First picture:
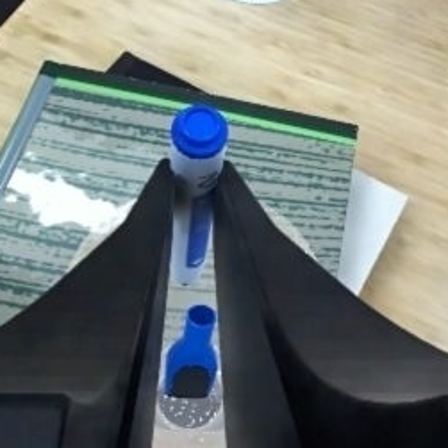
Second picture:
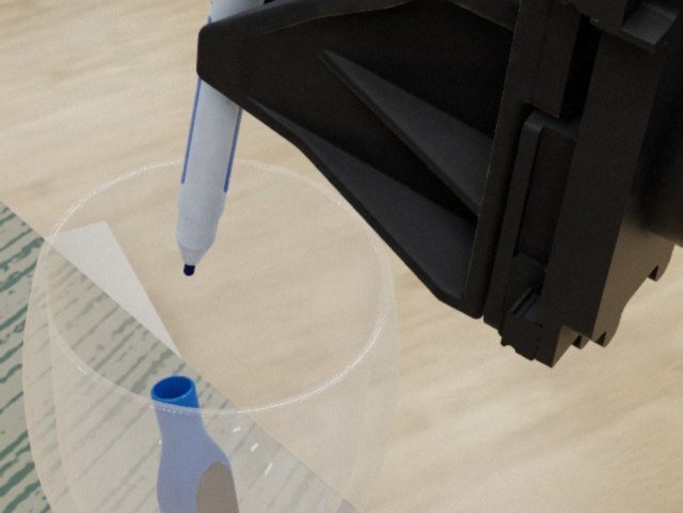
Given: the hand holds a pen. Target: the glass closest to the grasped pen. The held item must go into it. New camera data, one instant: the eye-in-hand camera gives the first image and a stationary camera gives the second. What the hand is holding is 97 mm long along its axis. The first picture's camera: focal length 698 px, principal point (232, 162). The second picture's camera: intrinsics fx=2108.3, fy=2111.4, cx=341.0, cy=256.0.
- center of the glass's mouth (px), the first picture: (196, 299)
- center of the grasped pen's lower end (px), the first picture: (185, 282)
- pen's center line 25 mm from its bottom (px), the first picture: (187, 255)
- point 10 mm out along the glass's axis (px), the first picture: (196, 286)
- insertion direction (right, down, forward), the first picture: [-0.07, 0.54, 0.84]
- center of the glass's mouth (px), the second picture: (215, 278)
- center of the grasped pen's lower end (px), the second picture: (188, 273)
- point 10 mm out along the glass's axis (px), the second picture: (216, 246)
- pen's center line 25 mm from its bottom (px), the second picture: (202, 196)
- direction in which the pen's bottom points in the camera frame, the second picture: [-0.17, 0.66, 0.74]
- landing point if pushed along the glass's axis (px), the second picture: (188, 277)
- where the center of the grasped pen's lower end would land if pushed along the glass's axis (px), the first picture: (185, 283)
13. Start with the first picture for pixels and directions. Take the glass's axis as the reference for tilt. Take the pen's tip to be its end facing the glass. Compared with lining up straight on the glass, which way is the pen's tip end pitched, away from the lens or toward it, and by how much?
Away from the lens, 6°
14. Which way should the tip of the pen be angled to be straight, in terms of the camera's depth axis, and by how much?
Toward the camera, 6°
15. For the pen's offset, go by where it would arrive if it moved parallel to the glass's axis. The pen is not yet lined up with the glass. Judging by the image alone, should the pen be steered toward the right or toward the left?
Toward the right
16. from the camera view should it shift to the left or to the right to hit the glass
to the right
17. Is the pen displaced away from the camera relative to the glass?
Yes
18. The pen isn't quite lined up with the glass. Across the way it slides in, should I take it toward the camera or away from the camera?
toward
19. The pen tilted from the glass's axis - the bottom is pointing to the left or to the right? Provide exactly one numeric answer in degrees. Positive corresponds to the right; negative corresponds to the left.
-1
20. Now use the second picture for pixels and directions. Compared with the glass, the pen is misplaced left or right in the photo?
Left
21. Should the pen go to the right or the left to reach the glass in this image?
The right
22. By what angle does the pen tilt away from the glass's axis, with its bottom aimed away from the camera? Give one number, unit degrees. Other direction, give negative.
3
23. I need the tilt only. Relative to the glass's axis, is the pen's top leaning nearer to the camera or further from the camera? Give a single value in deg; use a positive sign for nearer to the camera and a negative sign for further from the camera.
3
